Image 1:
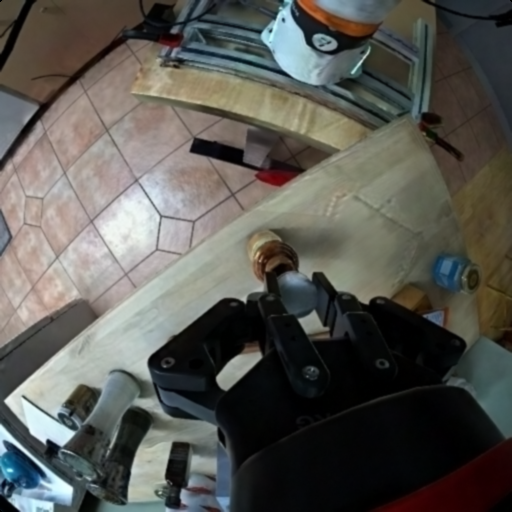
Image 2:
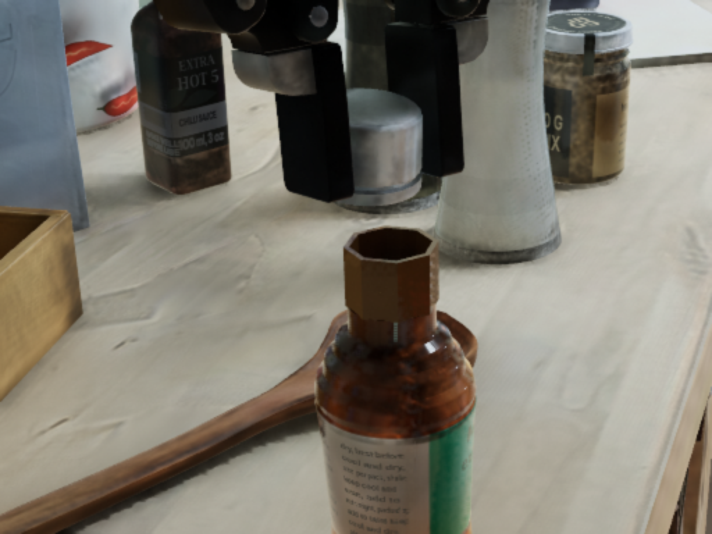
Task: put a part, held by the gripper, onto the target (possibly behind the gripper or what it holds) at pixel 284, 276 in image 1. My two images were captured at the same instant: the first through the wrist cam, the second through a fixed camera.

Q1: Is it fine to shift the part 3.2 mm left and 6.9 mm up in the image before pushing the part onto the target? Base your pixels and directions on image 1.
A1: Not yet. Swing the part's tail end 6° down in the image, pivoting on its leading end. Then make that move, and push it straight on.
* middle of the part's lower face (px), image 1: (292, 291)
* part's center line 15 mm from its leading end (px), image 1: (296, 296)
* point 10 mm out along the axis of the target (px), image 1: (286, 280)
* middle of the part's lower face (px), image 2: (362, 181)
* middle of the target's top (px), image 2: (390, 243)
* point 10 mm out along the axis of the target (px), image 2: (389, 207)
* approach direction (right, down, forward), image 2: [0.03, 0.91, 0.41]
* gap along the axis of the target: 15.7 mm
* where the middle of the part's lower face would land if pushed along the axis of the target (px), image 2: (364, 238)
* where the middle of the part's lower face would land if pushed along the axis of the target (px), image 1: (287, 284)
